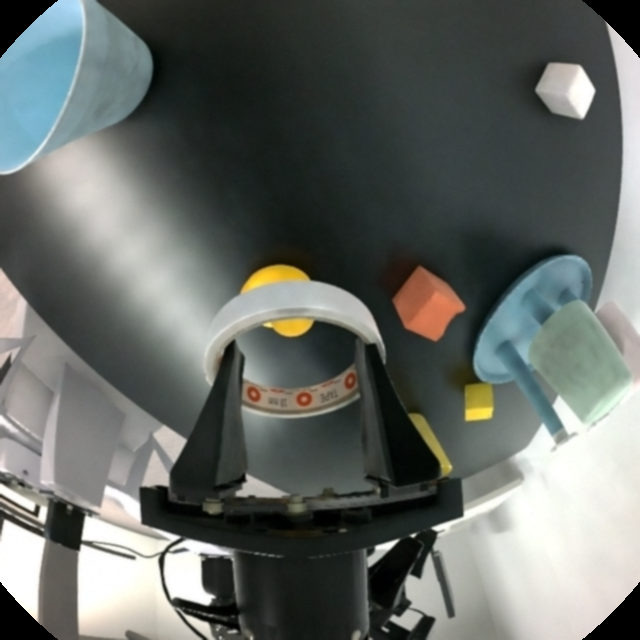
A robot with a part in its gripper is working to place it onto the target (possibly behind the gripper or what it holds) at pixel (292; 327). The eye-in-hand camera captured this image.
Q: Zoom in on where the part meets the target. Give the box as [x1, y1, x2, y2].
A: [160, 170, 440, 450]
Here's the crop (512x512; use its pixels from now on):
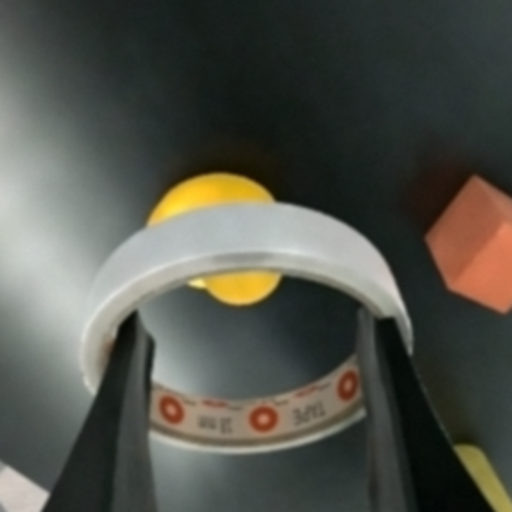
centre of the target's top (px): (241, 287)
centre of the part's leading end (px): (244, 326)
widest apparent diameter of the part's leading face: 307 px
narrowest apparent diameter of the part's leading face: 208 px
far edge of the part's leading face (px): (251, 407)
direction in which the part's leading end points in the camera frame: [-0.13, -0.69, 0.71]
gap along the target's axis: 17.8 mm
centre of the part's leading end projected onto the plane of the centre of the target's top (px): (240, 286)
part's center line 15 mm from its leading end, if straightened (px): (247, 366)
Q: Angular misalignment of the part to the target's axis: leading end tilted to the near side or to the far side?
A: near side
